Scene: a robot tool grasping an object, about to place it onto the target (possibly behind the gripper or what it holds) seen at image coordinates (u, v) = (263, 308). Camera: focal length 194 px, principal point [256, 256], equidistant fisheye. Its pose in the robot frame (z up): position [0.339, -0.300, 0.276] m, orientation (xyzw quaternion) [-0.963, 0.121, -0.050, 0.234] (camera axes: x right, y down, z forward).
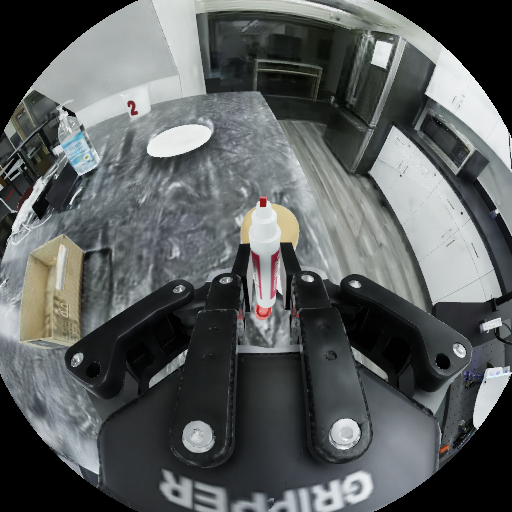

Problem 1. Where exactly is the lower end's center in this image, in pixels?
[266, 299]
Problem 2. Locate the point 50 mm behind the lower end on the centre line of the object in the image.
[265, 272]
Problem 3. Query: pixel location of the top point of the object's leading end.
[266, 291]
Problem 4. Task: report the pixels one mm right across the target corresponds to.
0.9
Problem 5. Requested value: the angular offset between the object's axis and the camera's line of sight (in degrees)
23°
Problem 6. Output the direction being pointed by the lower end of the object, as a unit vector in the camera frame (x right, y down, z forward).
[0.05, 0.58, 0.81]
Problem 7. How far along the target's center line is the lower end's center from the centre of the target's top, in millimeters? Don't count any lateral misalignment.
Hard to tell from nearly end-on: roughly 18 to 40 mm. A side view would settle it.
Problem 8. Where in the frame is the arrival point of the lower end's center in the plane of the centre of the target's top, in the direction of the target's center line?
[263, 306]
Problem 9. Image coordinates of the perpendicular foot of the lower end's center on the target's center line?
[266, 302]
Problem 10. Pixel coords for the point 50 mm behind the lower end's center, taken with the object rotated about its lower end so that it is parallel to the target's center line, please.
[272, 281]
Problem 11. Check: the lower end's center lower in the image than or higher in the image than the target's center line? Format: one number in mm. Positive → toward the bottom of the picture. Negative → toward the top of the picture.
-2.2
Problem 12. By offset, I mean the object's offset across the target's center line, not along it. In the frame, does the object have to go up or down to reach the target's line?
It has to go down in the frame.
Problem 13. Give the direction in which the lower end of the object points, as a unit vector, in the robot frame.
[0.06, -0.16, -0.99]
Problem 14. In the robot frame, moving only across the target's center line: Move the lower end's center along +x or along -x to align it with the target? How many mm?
-x, 0.6 mm
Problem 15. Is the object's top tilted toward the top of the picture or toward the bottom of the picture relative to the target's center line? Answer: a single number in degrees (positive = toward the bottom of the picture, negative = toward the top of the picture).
-8
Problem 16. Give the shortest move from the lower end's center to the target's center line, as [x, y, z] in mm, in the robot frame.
[-0.6, -2.1, 0.0]
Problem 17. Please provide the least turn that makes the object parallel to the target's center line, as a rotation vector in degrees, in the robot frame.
[9, 3, 0]
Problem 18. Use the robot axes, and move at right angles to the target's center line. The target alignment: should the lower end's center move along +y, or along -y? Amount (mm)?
-y, 2.1 mm
